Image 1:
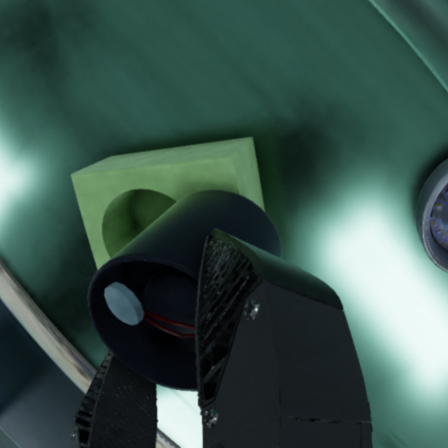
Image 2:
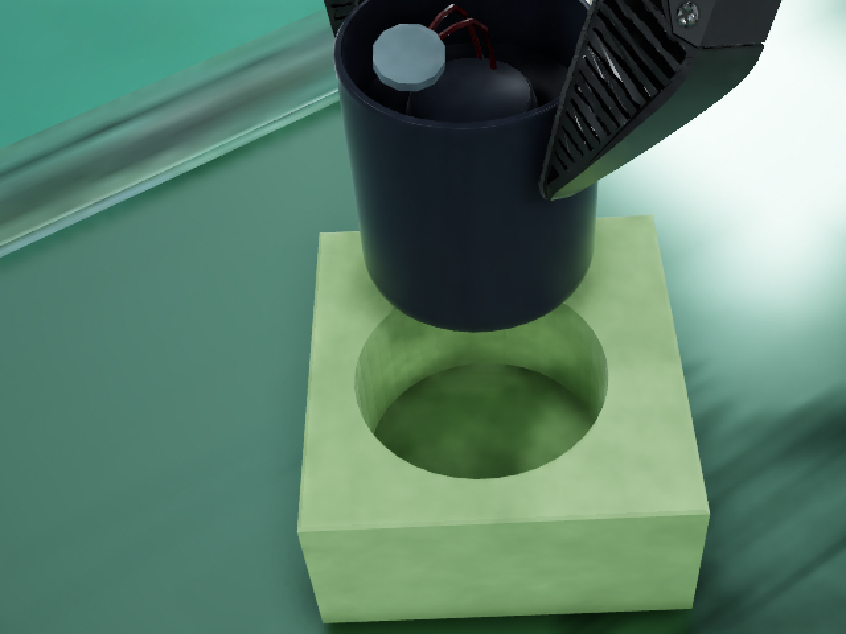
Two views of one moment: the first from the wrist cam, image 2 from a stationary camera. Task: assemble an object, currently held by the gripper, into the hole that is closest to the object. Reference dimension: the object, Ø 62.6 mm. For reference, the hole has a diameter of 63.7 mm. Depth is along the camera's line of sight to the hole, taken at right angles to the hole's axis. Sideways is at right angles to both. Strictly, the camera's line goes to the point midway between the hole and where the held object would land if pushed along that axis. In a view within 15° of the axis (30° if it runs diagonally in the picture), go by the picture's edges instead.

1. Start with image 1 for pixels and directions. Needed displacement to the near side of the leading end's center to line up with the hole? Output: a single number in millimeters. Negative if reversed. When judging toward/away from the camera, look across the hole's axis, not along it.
-29.8
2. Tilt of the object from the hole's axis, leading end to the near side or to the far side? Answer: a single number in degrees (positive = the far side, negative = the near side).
-0.4
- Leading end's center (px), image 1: (220, 246)
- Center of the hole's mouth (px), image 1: (150, 243)
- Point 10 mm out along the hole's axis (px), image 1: (142, 251)
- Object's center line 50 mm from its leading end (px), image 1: (181, 303)
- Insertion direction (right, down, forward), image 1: [0.40, -0.22, 0.89]
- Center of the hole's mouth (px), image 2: (480, 373)
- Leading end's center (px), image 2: (478, 248)
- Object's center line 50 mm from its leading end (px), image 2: (471, 104)
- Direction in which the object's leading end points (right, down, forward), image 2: [0.07, 0.66, 0.75]
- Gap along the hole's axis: 2.8 mm
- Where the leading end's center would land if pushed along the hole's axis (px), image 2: (478, 255)
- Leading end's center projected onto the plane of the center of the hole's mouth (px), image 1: (222, 244)
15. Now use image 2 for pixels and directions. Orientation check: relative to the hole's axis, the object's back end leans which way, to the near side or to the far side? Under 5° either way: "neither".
neither
